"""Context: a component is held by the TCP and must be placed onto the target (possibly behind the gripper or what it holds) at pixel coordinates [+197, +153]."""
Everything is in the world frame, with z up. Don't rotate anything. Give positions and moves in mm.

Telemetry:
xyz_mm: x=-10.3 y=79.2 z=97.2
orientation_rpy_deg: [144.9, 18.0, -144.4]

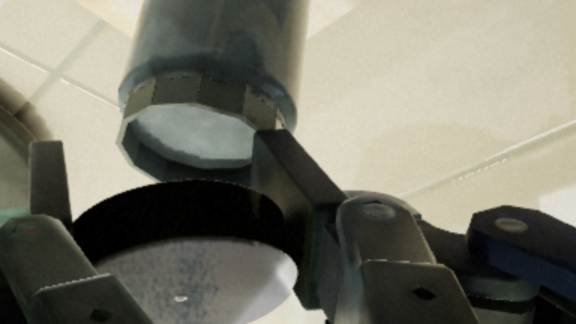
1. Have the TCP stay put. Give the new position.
x=-10.3 y=79.2 z=97.2
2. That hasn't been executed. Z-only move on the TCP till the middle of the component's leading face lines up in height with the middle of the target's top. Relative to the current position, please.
x=0.0 y=0.0 z=-28.4
